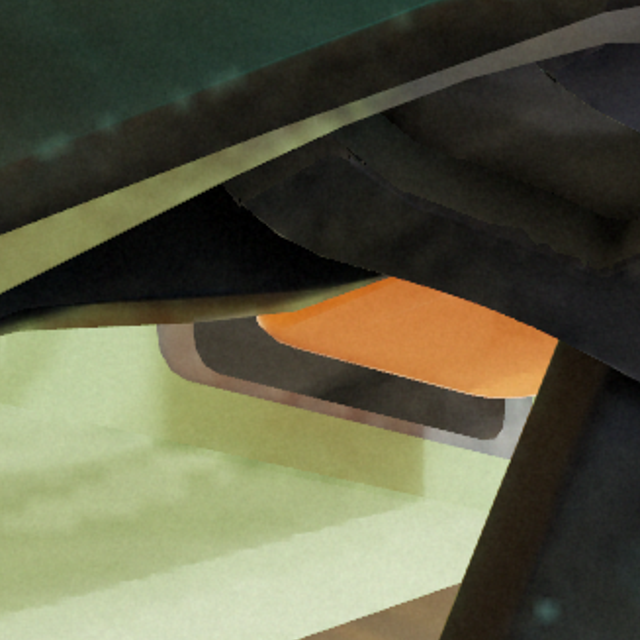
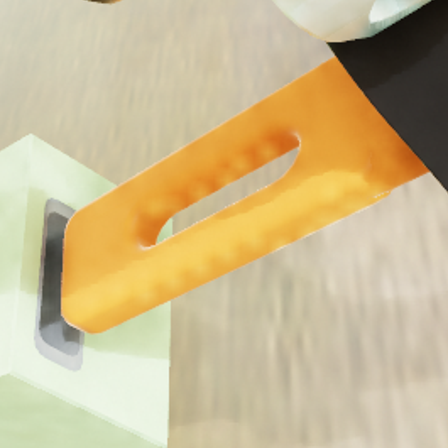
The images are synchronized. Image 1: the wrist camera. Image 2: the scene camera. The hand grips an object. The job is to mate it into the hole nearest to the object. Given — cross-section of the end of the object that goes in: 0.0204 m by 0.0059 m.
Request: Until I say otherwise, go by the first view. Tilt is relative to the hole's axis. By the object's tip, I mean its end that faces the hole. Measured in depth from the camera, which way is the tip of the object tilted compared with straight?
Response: Away from the camera
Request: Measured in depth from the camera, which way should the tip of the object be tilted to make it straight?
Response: Toward the camera
